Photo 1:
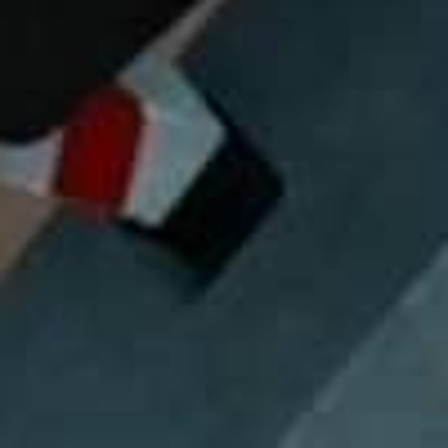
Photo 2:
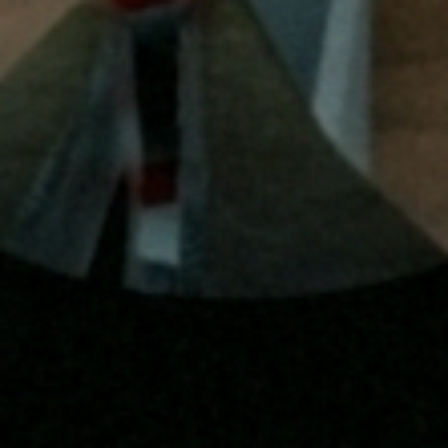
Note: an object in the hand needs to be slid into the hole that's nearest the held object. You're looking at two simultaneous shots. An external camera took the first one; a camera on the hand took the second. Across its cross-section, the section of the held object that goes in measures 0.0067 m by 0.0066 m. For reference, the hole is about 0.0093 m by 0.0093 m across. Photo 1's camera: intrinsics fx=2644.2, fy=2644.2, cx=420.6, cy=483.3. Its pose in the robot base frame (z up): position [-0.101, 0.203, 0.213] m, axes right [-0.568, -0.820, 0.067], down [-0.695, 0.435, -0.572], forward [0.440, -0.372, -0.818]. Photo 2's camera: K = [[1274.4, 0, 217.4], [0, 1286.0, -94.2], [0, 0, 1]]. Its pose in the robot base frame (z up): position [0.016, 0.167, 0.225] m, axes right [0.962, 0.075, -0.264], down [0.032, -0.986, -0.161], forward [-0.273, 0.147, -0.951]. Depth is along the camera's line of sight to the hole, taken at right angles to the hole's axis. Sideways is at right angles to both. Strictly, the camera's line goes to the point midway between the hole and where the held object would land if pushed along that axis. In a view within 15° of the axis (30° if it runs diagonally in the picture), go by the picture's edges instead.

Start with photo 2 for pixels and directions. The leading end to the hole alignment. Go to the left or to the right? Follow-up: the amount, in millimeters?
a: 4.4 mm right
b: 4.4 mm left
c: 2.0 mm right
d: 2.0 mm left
c

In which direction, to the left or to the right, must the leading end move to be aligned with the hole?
Right

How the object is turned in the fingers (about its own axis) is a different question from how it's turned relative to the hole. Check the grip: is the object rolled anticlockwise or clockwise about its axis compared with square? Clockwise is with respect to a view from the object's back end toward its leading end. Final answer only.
Clockwise

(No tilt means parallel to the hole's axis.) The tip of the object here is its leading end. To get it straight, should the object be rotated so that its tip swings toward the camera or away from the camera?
Away from the camera

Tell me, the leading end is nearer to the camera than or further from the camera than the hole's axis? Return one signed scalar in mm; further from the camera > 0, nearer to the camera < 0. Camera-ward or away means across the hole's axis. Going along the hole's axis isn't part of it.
-2.1

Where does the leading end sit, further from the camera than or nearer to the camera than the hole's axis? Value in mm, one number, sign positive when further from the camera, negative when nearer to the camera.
-2.1

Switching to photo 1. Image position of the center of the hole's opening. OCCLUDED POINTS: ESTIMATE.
(196, 202)

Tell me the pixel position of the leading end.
(166, 144)

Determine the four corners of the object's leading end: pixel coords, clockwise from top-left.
(173, 58), (232, 136), (159, 231), (103, 152)

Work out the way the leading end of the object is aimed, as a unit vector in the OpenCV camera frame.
[0.61, 0.13, 0.78]

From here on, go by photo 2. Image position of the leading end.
(178, 238)

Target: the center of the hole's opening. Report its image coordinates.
(200, 256)

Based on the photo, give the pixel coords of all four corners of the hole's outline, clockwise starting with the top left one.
(164, 210), (255, 223), (238, 304), (142, 289)

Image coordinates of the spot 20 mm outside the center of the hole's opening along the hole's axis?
(192, 121)

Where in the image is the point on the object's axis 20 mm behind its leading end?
(166, 75)

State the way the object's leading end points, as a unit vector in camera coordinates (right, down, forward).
[0.03, 0.83, 0.55]

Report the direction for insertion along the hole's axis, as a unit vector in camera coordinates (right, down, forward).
[0.03, 0.76, 0.64]

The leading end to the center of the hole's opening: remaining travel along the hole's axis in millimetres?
6.1 mm

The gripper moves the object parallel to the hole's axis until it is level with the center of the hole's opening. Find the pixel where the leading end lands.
(181, 276)

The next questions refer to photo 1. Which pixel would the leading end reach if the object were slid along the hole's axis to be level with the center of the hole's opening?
(237, 181)

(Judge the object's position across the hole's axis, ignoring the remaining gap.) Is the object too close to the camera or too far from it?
Too close

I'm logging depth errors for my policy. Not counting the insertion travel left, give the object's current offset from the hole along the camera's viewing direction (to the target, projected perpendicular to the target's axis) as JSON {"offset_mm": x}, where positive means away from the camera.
{"offset_mm": -2.0}
